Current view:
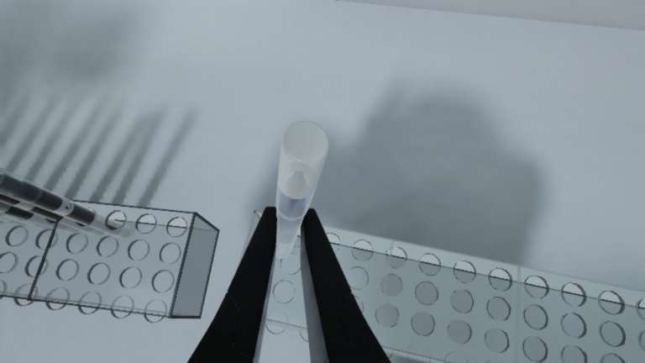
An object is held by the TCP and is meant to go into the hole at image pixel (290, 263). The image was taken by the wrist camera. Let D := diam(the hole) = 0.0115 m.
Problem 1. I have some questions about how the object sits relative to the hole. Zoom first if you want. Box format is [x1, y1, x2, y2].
[240, 190, 340, 290]
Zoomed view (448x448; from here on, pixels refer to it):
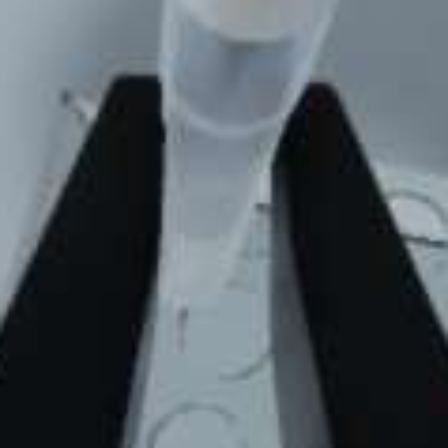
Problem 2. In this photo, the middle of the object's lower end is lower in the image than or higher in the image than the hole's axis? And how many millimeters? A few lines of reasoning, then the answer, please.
Lower end at (190, 268), hole at (226, 329)
Gap along the axis ≈ 13.2 mm
Pushed straight in, it lands at (206, 287)
Its miss has a component of 42.1 px toward the top of the picture
Scale that way ≈ 8.1 px/mm
Offset = 42.1 / 8.1 = 5.2 mm
Answer: higher, 5.2 mm
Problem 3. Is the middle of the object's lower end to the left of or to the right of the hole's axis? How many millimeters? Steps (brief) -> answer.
Lower end at (190, 268), hole at (226, 329)
Gap along the axis ≈ 13.2 mm
Pushed straight in, it lands at (206, 287)
Its miss has a component of 21.7 px to the left
Scale that way ≈ 7.97 px/mm
Offset = 21.7 / 7.97 = 2.7 mm
Answer: left, 2.7 mm
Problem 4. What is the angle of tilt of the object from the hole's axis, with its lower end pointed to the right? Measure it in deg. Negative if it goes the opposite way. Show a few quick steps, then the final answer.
Lower end at (190, 268)
50 mm back along its center line: (209, 177)
If it were straight, that would be at (103, 169)
The difference has a component of 104.4 px to the right
At about 11.06 px/mm, that's 104.4 / 11.06 = 9.4 mm
Its tail end leans asin(9.4 / 50) = 11° that way, so its lower end points to the left
Answer: -11
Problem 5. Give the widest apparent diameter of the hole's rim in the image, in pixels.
97 px
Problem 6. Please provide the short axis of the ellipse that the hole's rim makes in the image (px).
91 px
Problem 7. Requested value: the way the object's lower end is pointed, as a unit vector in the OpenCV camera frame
[-0.14, 0.34, 0.93]
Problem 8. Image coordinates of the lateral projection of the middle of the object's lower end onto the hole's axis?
(211, 313)
